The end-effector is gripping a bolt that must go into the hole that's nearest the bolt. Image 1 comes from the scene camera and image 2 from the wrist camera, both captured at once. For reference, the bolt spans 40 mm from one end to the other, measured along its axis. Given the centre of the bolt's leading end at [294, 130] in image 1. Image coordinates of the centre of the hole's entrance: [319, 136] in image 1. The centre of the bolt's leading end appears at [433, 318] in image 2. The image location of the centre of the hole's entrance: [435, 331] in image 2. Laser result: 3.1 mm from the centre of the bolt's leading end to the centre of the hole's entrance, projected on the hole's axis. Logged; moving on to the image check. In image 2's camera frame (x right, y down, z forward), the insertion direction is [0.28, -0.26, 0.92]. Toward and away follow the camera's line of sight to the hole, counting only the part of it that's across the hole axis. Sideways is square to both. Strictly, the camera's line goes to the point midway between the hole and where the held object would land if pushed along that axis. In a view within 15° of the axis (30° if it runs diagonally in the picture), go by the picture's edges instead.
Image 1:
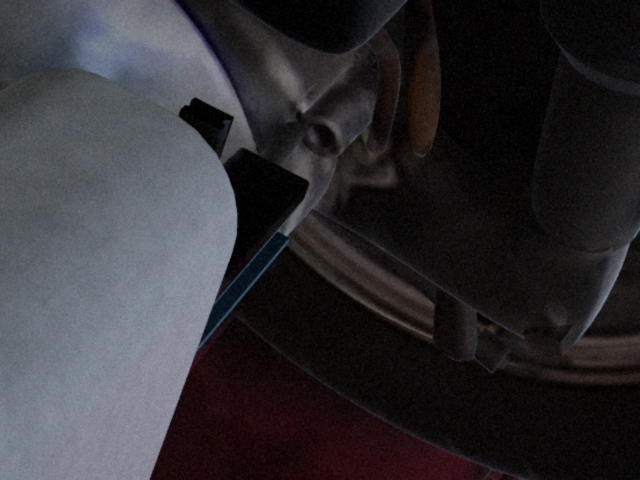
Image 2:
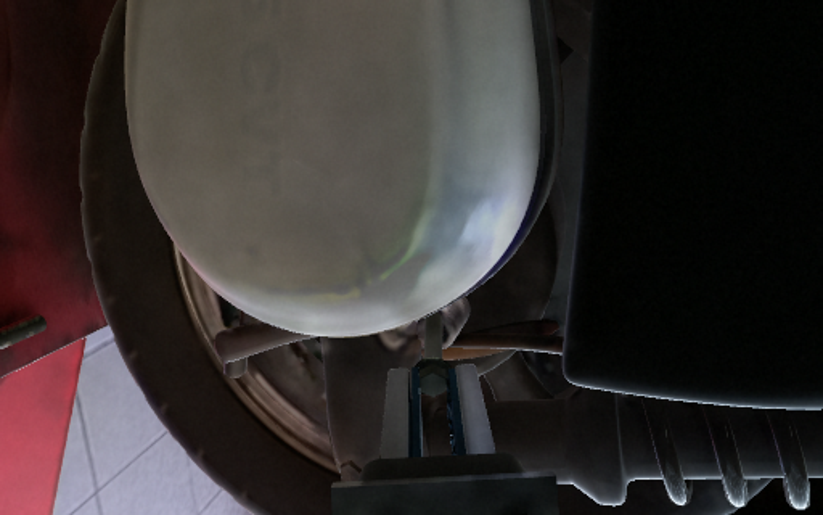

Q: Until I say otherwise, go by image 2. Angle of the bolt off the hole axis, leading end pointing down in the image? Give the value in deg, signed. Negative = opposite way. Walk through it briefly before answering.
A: Leading end at [433, 318]
30 mm back along its center line: [433, 366]
If it were straight, that would be at [409, 351]
The difference has a component of 13.7 px down in the image
At about 2.96 px/mm, that's 13.7 / 2.96 = 4.6 mm
Its back end leans asin(4.6 / 30) = 9° that way, so its leading end points up in the image
So: -9

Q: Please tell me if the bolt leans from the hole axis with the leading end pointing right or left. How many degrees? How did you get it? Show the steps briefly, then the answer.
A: Leading end at [433, 318]
30 mm back along its center line: [433, 366]
If it were straight, that would be at [409, 351]
The difference has a component of 22.7 px right
At about 3.12 px/mm, that's 22.7 / 3.12 = 7.3 mm
Its back end leans asin(7.3 / 30) = 14° that way, so its leading end points left
So: Left, 14 degrees

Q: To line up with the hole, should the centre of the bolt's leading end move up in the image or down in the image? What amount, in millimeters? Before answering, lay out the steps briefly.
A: Leading end at [433, 318], hole at [435, 331]
Gap along the axis ≈ 3.1 mm
Pushed straight in, it lands at [435, 315]
Its miss has a component of 16.0 px up in the image
Scale that way ≈ 2.61 px/mm
Offset = 16.0 / 2.61 = 6.1 mm
So: Down, 6.1 mm

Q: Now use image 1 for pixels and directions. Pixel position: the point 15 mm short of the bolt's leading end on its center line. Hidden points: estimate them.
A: [274, 155]

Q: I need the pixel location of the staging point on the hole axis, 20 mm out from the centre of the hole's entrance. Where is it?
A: [278, 178]

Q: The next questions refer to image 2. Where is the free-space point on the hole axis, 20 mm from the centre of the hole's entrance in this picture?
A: [420, 352]

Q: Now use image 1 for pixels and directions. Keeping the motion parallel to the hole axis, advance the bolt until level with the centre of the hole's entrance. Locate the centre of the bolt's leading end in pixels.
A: [301, 124]

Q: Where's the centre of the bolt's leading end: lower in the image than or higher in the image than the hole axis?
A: Higher

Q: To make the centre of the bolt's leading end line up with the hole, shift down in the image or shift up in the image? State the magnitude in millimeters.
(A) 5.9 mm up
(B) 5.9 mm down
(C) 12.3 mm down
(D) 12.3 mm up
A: B
